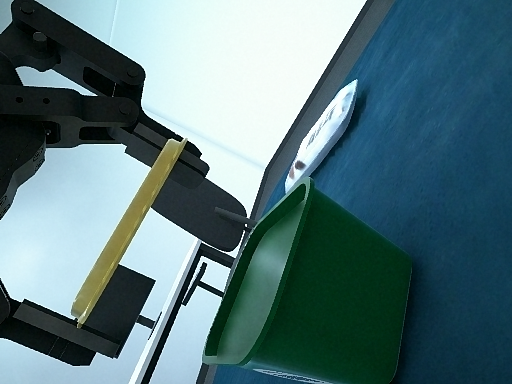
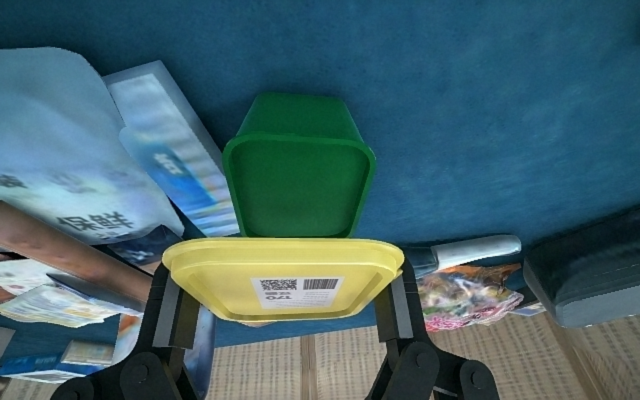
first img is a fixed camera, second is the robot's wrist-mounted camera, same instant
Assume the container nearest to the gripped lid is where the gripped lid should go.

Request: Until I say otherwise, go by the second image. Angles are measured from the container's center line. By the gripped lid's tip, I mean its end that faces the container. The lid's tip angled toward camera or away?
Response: toward

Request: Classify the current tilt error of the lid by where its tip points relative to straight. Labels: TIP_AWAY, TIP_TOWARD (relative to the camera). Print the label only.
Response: TIP_TOWARD

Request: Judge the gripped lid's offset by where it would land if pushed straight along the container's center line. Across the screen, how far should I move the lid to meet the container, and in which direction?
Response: 3.7 mm to the right

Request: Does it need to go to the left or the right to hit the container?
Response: right

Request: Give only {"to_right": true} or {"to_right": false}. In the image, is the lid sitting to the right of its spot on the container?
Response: {"to_right": false}

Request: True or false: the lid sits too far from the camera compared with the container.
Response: False
